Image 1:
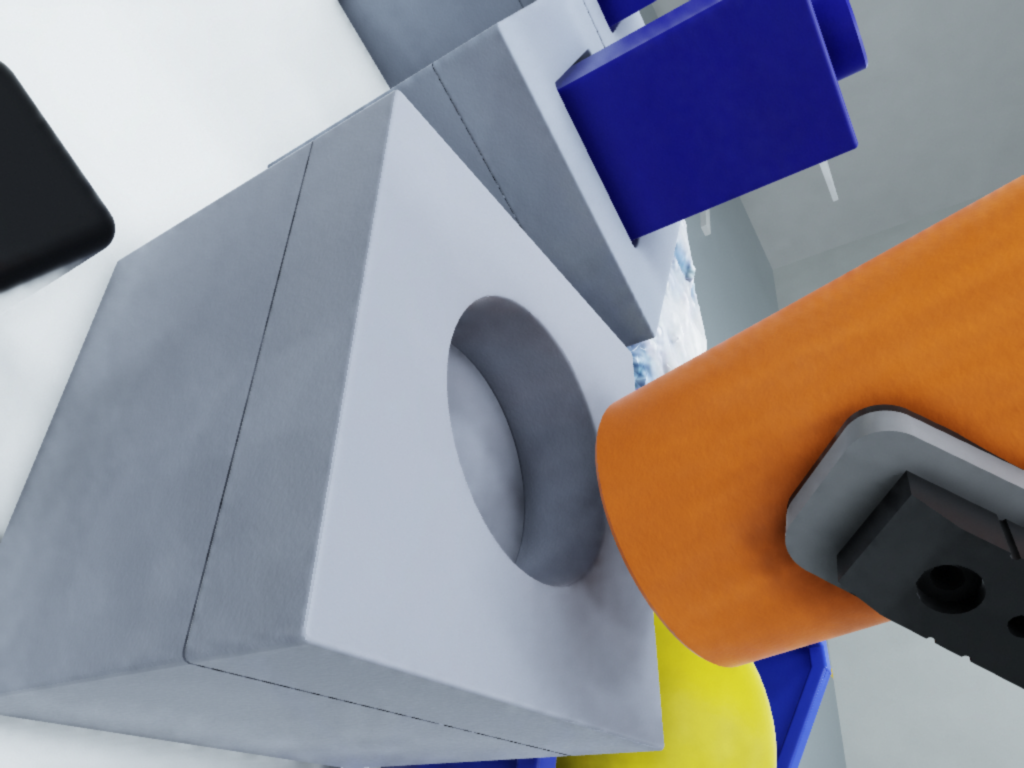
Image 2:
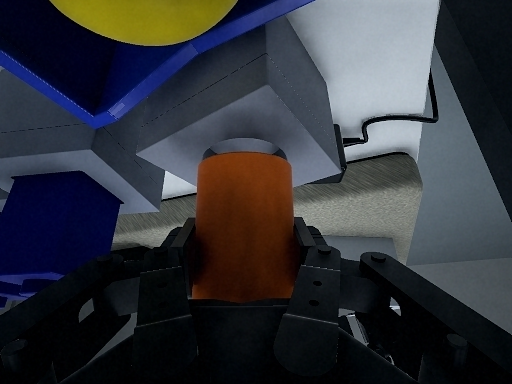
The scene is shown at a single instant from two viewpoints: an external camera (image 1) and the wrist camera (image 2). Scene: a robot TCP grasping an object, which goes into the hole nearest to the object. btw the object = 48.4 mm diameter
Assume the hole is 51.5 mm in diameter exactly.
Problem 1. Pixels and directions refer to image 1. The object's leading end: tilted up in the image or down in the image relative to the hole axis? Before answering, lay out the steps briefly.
Leading end at (680, 524)
50 mm back along its center line: (981, 396)
If it were straight, that would be at (1009, 456)
The difference has a component of 66.7 px up in the image
At about 7.25 px/mm, that's 66.7 / 7.25 = 9.2 mm
Its tail end leans asin(9.2 / 50) = 11° that way, so its leading end points down in the image
=> Down
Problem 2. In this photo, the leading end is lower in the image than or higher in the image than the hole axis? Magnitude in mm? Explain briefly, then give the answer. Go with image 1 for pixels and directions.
Leading end at (680, 524), hole at (538, 435)
Gap along the axis ≈ 17.6 mm
Pushed straight in, it lands at (590, 543)
Its miss has a component of 117.5 px down in the image
Scale that way ≈ 5.57 px/mm
Offset = 117.5 / 5.57 = 21.1 mm
=> Lower, 21.1 mm
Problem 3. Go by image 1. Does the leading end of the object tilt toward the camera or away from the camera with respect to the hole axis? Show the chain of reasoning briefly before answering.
If it were straight, the object would be seen about 71° from end-on
It's seen about 66° from end-on
Its tail end leans 71 - 66 = 5° toward the camera, so its leading end points away from the camera
=> Away
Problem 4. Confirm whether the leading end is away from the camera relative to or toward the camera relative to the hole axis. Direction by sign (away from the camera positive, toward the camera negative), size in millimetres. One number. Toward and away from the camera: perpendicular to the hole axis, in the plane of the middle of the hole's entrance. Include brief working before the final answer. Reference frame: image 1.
Image 1: leading end at (680, 524), hole at (538, 435)
Image 2: leading end at (245, 169), hole at (244, 164)
Let g be the gap along the axis, d the offset away from image 1's camera, and s the offset downward in image 1
s ≈ 21.1 mm
In image 1 it looks 19.3 mm out along the axis: 0.89 g + 0.46 d - 0.04 s = 19.3
In image 2 it looks 0.2 mm across the axis (right is positive): -0.9 d + 0.43 s = 0.2
Solving: g = 17.5 mm, d = 9.9 mm
=> 9.9
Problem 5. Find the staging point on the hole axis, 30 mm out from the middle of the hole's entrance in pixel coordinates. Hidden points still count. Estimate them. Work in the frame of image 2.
(244, 208)
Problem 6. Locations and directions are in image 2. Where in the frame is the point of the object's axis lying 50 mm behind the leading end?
(245, 268)
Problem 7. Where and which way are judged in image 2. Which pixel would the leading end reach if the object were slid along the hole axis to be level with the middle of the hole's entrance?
(245, 141)
